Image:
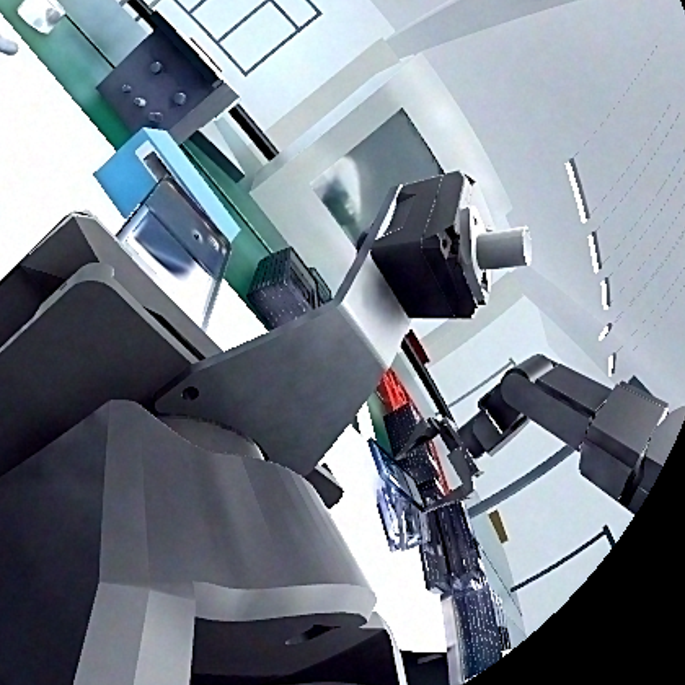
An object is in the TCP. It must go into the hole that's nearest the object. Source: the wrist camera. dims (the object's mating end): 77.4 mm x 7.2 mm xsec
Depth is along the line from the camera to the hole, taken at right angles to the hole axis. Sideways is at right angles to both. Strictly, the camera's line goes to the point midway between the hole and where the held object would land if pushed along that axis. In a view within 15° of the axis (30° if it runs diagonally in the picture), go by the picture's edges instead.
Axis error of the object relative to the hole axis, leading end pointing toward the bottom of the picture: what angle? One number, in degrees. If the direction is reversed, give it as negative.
-16
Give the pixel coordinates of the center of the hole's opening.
(177, 195)
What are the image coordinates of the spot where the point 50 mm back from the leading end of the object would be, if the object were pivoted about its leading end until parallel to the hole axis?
(178, 222)
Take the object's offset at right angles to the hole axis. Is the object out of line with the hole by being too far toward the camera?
Yes
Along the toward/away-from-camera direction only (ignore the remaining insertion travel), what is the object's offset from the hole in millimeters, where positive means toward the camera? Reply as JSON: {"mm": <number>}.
{"mm": 14}
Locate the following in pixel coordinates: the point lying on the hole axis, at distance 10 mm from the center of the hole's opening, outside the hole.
(173, 196)
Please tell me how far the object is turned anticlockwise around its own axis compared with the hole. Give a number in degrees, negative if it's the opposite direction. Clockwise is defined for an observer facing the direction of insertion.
0
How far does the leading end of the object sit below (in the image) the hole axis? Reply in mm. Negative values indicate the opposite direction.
18
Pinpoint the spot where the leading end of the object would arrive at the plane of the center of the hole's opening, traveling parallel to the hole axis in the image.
(202, 209)
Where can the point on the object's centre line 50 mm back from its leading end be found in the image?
(181, 245)
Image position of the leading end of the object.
(198, 211)
